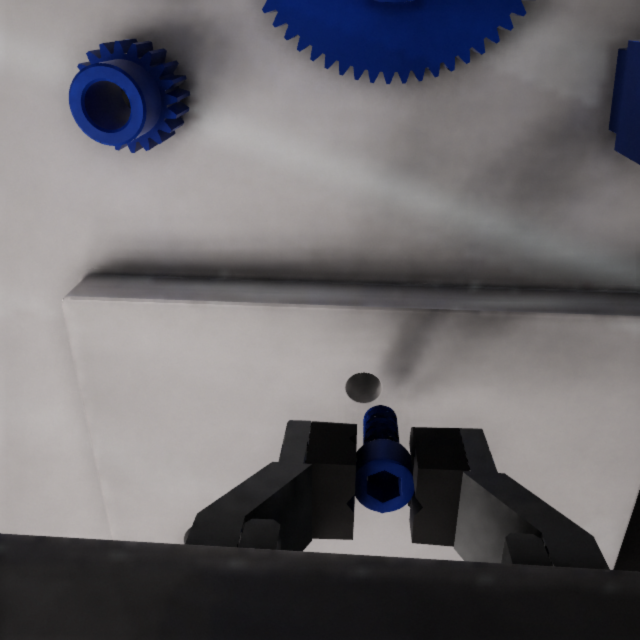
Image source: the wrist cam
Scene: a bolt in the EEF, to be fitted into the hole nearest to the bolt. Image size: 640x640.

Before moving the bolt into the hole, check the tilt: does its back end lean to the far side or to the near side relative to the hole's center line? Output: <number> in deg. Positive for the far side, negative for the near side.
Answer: -8.8

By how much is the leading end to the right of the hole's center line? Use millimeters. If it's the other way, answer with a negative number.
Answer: 4

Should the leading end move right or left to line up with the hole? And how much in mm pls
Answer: 4 mm left

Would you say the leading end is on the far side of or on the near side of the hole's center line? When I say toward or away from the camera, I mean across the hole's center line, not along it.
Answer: far side

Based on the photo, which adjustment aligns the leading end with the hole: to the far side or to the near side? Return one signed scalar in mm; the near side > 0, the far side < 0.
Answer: 3

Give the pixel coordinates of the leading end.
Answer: (380, 419)

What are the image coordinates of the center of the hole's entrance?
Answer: (363, 388)

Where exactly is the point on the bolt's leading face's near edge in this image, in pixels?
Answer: (380, 403)

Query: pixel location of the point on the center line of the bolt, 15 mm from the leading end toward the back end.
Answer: (381, 451)

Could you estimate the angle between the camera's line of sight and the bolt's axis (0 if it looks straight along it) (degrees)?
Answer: 27.9

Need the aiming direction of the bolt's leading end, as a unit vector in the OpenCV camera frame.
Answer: [0.07, -0.32, 0.95]

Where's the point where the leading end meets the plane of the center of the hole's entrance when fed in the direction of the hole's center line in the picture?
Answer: (379, 399)

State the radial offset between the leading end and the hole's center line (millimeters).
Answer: 5
